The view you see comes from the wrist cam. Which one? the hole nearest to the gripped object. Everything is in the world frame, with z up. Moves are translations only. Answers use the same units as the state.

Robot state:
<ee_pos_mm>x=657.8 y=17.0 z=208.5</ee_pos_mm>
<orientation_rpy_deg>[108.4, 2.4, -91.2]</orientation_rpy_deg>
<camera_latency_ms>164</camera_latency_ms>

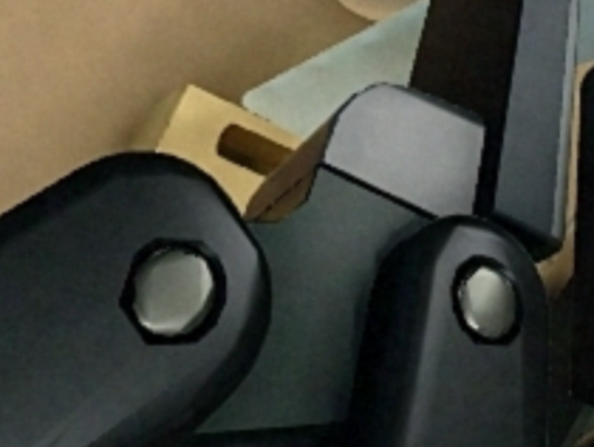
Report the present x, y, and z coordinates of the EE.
x=657.8 y=17.0 z=208.5
